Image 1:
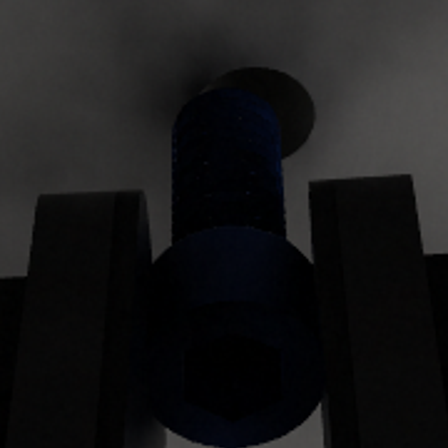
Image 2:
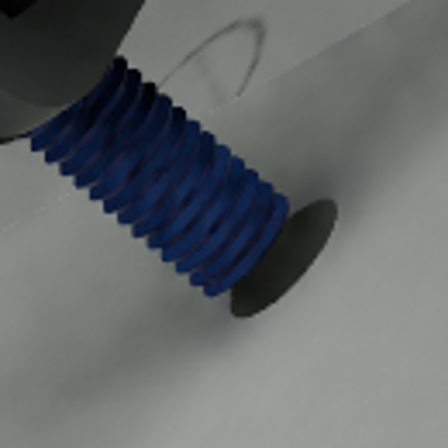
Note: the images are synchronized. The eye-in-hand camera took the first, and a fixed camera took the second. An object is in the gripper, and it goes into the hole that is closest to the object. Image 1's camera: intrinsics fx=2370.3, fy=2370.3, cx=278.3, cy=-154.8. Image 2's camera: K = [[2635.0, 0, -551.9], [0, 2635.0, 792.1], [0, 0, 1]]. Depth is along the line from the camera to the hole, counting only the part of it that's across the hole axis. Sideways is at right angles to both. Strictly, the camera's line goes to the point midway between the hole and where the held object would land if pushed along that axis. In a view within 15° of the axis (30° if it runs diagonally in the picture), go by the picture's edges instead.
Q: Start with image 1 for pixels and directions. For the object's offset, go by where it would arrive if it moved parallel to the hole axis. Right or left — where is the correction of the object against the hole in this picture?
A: Right

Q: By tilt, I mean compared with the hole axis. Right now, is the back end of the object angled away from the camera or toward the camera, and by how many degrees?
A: Toward the camera, 2.8 degrees

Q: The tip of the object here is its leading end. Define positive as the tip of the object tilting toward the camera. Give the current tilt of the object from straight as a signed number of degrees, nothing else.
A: -2.8
